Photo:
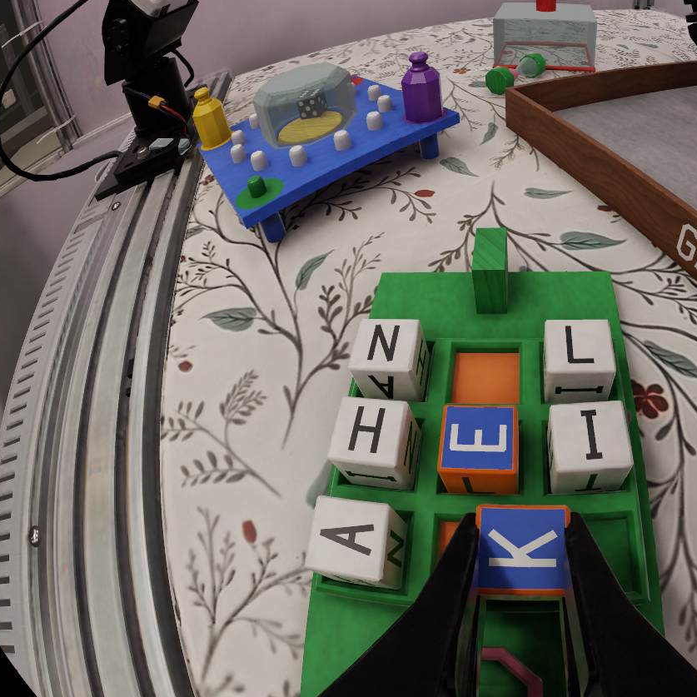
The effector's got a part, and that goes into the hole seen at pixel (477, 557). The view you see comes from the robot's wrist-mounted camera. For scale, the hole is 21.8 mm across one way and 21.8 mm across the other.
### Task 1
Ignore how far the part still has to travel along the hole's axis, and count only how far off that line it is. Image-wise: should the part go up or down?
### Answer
Up

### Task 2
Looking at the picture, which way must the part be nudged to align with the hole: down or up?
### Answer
Up

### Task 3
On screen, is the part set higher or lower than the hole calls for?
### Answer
lower

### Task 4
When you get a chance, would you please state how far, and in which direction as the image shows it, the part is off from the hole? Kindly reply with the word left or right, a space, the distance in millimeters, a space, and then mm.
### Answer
right 12 mm
